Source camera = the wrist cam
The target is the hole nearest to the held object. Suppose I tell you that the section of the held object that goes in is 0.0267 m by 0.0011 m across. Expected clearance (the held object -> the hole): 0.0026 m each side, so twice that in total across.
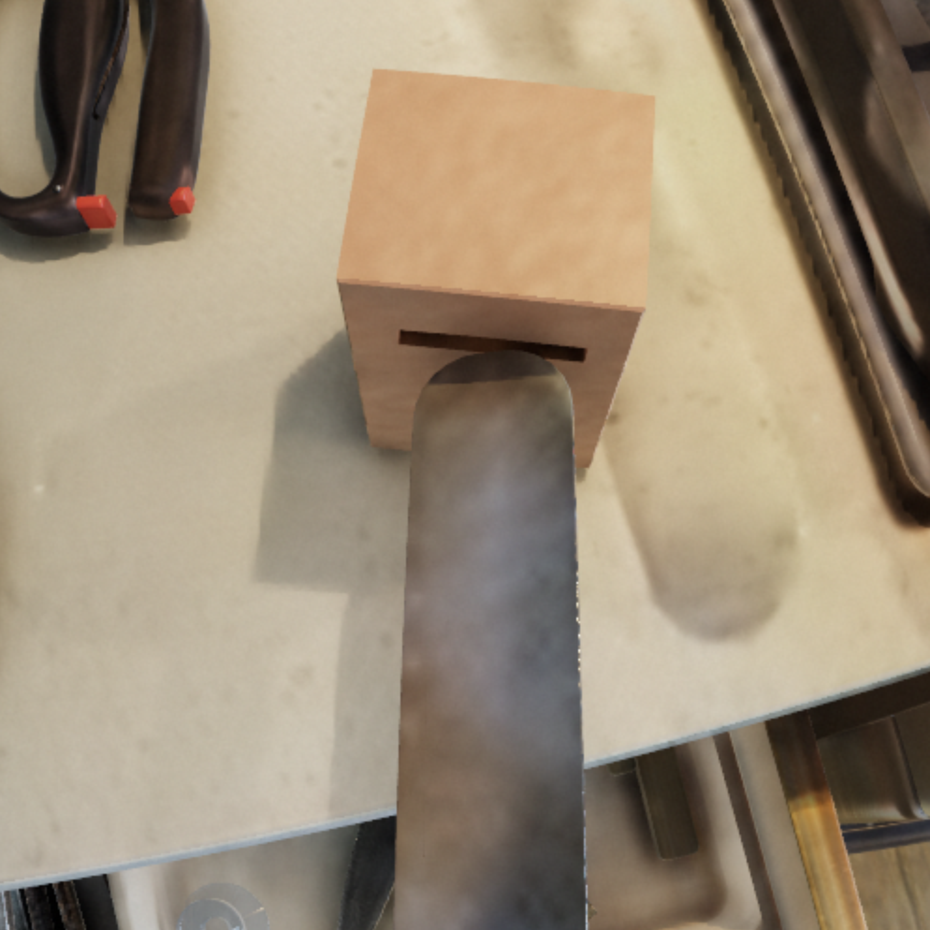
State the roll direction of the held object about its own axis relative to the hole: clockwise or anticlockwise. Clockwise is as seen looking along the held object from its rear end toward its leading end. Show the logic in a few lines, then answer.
Across its leading end, its midline runs from (447, 357) to (535, 347)
Matched to the hole, that would run from (446, 352) to (536, 353)
So it's rolled about 15° anticlockwise
=> Anticlockwise
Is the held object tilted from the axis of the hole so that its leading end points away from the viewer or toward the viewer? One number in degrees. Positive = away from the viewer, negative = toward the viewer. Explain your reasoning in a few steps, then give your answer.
If it were straight, the held object would be seen about 67° from end-on
It's seen about 59° from end-on
Its rear end leans 67 - 59 = 8° toward the viewer, so its leading end points away from the viewer
=> 8
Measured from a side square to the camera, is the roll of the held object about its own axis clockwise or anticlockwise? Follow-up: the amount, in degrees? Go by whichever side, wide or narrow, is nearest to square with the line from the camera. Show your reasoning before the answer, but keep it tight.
Across its leading end, its midline runs from (447, 357) to (535, 347)
Square to the camera, that would run from (446, 353) to (536, 352)
So it's rolled about 13° anticlockwise
=> 13° anticlockwise
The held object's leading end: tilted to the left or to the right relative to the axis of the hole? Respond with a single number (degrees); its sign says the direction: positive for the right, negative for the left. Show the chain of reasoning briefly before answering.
Leading end at (491, 352)
50 mm back along its center line: (492, 643)
If it were straight, that would be at (461, 651)
The difference has a component of 29.8 px to the right
At about 6.6 px/mm, that's 29.8 / 6.6 = 4.5 mm
Its rear end leans asin(4.5 / 50) = 5° that way, so its leading end points to the left
=> -5
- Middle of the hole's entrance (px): (491, 345)
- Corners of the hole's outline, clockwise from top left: (395, 328), (588, 347), (584, 362), (397, 344)
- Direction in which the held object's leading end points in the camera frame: [-0.02, -0.90, 0.43]
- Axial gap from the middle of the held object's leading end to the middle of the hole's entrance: 1.5 mm
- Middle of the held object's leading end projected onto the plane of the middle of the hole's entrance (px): (492, 344)
